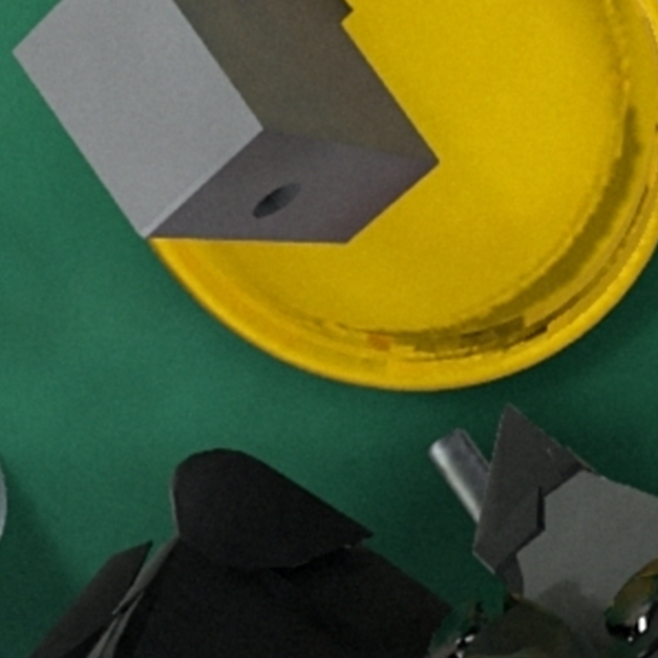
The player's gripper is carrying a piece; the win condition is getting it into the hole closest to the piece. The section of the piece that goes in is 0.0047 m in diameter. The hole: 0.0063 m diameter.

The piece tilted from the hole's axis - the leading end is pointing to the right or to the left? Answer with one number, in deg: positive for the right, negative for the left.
0
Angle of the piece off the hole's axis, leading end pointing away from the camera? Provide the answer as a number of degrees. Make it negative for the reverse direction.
-1
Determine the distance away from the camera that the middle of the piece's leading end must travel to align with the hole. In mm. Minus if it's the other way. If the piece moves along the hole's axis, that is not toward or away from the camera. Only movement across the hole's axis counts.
2
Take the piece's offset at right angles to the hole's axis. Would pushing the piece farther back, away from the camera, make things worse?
No
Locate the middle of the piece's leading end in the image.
[443, 439]
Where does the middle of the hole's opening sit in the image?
[277, 200]
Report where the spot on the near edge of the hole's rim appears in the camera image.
[271, 192]
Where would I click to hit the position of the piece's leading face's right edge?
[462, 426]
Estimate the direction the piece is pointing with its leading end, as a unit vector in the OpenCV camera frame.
[-0.58, -0.81, 0.06]
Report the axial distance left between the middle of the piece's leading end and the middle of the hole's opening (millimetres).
33 mm
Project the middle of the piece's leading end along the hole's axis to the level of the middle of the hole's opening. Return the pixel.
[273, 196]
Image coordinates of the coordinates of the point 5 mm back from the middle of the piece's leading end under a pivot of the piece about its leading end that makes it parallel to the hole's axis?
[470, 476]
